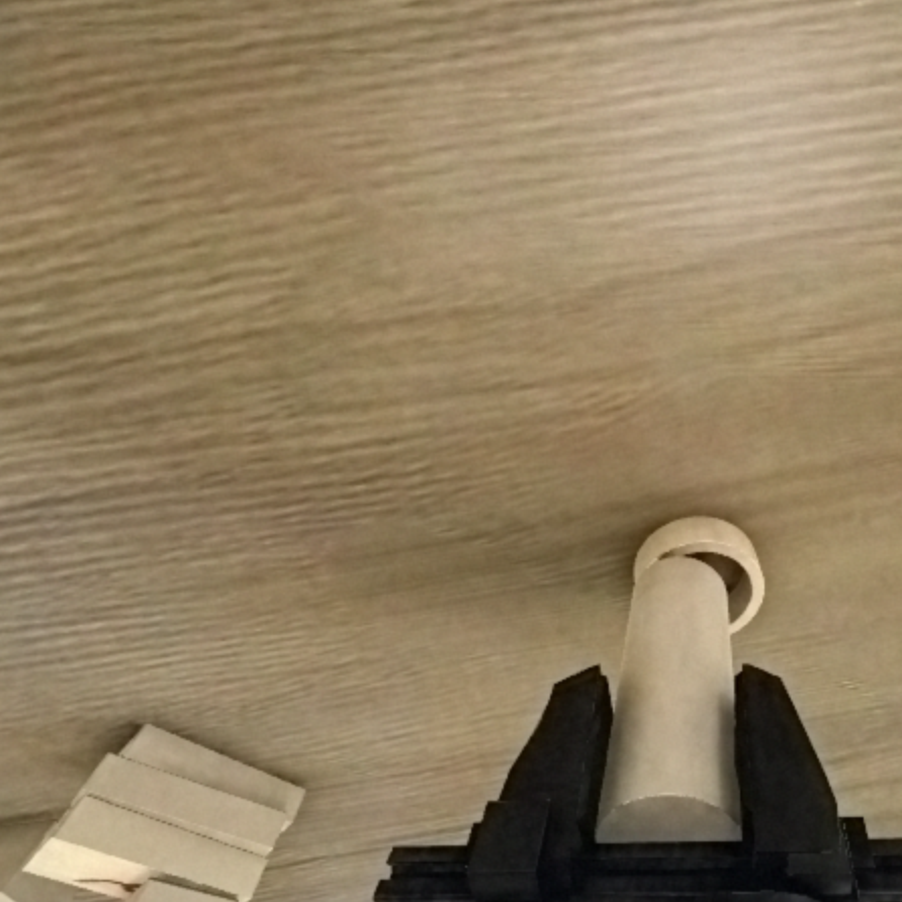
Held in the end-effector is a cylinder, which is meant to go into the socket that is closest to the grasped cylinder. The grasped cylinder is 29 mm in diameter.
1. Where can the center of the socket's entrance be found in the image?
(700, 595)
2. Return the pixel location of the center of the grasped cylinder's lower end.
(679, 597)
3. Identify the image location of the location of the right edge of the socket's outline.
(752, 586)
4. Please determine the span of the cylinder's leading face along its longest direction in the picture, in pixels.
94 px
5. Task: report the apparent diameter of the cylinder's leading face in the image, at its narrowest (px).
80 px
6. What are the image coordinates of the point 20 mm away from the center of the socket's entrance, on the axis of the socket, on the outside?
(708, 637)
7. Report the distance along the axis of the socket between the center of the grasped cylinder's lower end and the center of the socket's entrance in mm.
3.0 mm
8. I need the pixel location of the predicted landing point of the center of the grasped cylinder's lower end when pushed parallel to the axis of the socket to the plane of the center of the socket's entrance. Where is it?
(678, 591)
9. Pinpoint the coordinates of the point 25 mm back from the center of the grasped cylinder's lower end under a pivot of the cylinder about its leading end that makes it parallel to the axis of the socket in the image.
(688, 653)
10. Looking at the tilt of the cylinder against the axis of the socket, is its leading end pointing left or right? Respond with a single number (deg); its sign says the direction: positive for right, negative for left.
6
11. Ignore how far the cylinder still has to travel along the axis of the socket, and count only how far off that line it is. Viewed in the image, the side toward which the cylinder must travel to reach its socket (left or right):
Right
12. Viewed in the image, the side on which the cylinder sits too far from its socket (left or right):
Left
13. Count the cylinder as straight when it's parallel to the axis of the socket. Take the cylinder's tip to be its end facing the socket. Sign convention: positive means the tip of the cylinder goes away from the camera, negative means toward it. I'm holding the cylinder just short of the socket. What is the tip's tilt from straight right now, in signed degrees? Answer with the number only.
7
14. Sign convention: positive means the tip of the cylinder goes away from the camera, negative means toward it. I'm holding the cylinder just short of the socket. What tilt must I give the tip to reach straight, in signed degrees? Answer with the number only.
-7
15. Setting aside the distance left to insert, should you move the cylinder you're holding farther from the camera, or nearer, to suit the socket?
Farther
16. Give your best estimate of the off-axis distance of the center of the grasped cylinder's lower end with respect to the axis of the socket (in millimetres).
7.1 mm
